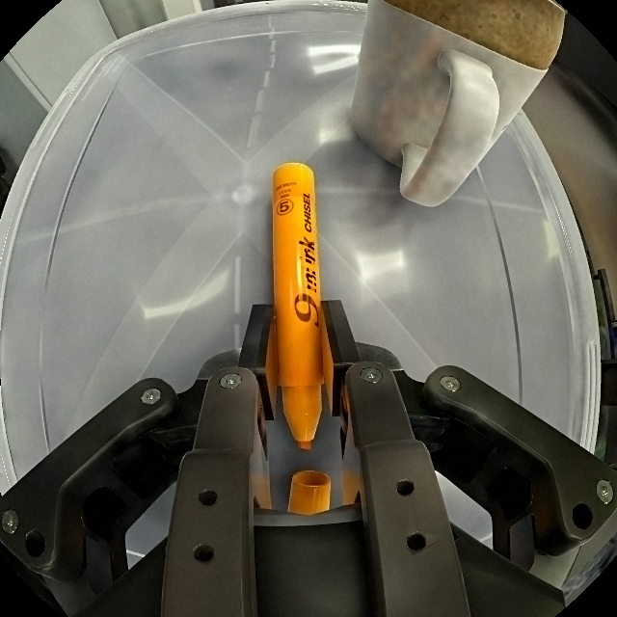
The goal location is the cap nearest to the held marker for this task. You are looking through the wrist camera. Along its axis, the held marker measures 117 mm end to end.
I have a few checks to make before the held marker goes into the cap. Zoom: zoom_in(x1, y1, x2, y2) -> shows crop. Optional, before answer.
zoom_in(190, 320, 400, 530)
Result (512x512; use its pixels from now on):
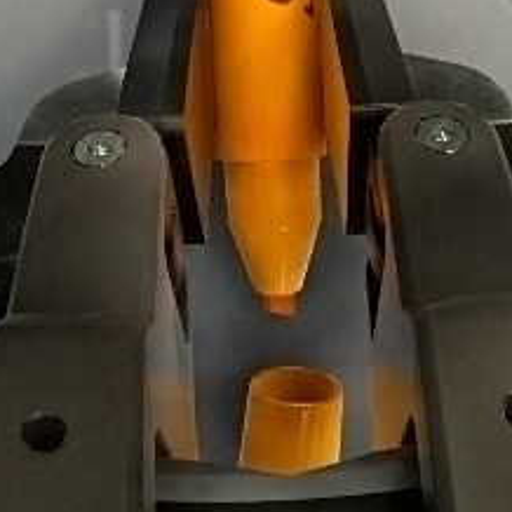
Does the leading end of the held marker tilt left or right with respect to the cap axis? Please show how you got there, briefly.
Leading end at [282, 318]
30 mm back along its center line: [273, 130]
If it were straight, that would be at [298, 131]
The difference has a component of 25.7 px left
At about 6.66 px/mm, that's 25.7 / 6.66 = 3.9 mm
Its rear end leans asin(3.9 / 30) = 7° that way, so its leading end points right
Answer: Right
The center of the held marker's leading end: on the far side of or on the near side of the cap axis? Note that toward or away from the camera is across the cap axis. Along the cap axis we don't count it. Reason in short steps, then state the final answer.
Leading end at [282, 318], cap at [296, 385]
Gap along the axis ≈ 16.0 mm
Pushed straight in, it lands at [275, 405]
Its miss has a component of 21.7 px to the near side
Scale that way ≈ 2.63 px/mm
Offset = 21.7 / 2.63 = 8.3 mm
Answer: Near side
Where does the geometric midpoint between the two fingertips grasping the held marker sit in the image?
[264, 13]
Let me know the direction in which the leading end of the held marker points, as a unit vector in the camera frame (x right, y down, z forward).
[0.05, 0.98, -0.19]
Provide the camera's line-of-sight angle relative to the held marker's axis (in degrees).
71
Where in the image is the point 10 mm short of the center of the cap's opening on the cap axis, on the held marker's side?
[301, 334]
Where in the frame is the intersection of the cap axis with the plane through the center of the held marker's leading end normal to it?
[304, 303]
